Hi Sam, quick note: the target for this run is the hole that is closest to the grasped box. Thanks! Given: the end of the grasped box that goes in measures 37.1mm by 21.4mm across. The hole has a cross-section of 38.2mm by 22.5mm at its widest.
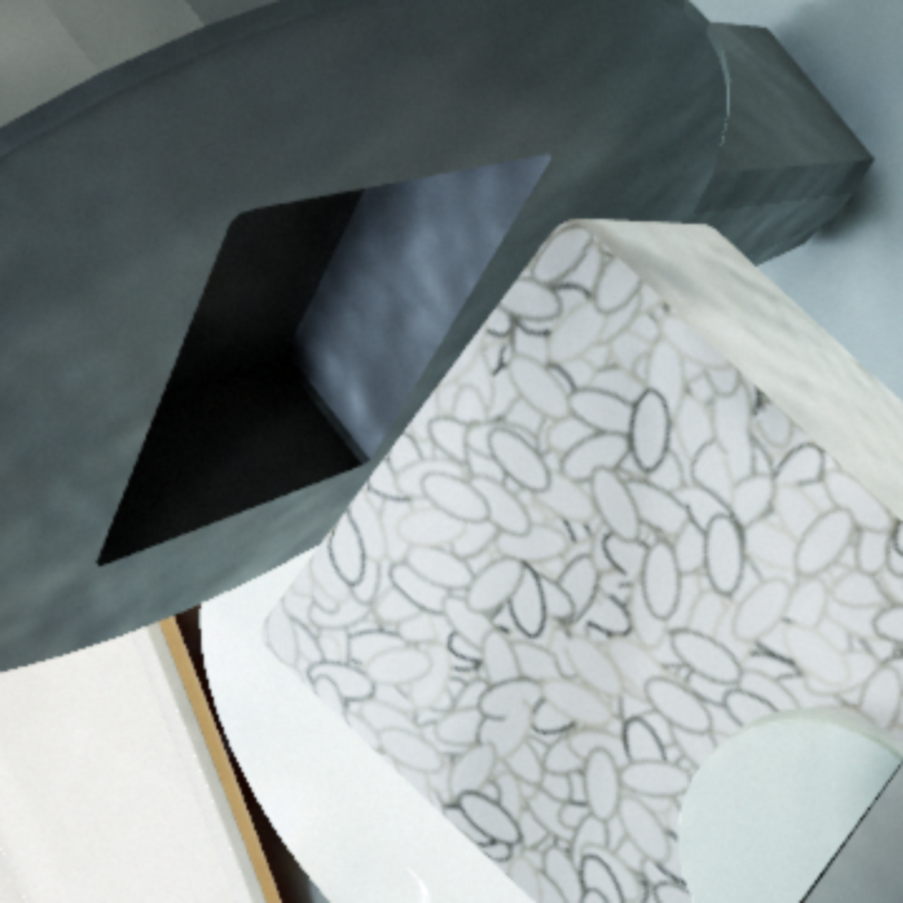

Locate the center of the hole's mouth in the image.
(317, 367)
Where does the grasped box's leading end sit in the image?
(488, 413)
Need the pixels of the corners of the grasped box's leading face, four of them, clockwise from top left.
(564, 207), (703, 216), (434, 560), (246, 636)
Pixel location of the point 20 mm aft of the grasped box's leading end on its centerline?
(694, 606)
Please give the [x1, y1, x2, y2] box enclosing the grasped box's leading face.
[246, 207, 703, 636]
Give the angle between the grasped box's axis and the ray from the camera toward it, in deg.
72
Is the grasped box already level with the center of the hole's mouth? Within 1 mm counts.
No
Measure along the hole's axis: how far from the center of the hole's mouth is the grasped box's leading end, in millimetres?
8.8 mm
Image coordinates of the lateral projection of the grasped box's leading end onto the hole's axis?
(394, 467)
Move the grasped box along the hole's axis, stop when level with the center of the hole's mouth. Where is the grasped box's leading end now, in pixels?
(413, 318)
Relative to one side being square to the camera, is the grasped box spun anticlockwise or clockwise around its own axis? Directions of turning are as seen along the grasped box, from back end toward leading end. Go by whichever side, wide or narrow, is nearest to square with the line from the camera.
Anticlockwise
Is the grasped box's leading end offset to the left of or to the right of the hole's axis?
Right
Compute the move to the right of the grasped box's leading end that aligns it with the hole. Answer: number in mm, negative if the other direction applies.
-7.1
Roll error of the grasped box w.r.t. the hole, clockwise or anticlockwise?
Clockwise
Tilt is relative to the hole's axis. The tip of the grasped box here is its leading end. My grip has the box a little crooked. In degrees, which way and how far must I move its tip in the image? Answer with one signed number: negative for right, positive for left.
-8°
